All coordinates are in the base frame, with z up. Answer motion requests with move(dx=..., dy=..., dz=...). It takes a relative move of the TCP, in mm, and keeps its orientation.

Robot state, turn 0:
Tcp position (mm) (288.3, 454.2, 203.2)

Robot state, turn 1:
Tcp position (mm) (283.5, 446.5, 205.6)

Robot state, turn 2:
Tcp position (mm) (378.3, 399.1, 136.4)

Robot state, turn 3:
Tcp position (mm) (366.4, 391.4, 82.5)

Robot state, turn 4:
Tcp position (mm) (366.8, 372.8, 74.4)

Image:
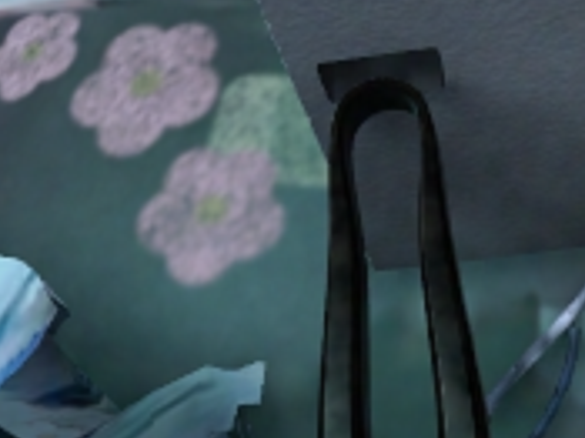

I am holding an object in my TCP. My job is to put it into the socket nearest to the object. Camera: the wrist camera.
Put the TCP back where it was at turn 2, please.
move(dx=11.5, dy=26.3, dz=62.0)
